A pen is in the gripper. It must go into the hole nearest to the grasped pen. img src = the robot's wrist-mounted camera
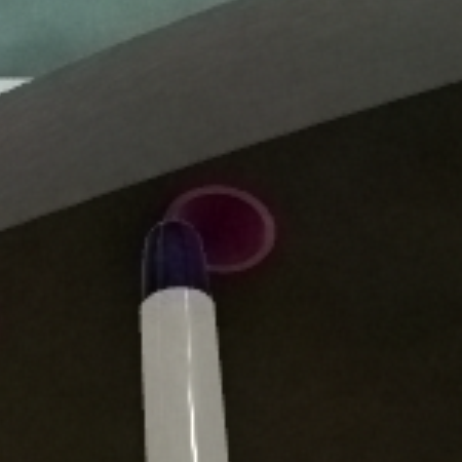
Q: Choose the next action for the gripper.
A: Swing the pen's rear end 10.7 deg left and 10.0 deg toward the camera, pivoting on its leading end. Shift the pen 6.9 mm right. Then push it straight in.
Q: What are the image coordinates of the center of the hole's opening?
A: (218, 230)
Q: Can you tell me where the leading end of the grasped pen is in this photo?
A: (172, 229)
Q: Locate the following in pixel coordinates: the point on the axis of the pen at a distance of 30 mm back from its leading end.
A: (182, 406)
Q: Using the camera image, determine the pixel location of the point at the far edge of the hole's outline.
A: (212, 265)
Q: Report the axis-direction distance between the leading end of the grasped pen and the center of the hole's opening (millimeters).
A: 1.8 mm
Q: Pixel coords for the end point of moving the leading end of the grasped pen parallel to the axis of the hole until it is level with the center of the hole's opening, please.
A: (173, 222)
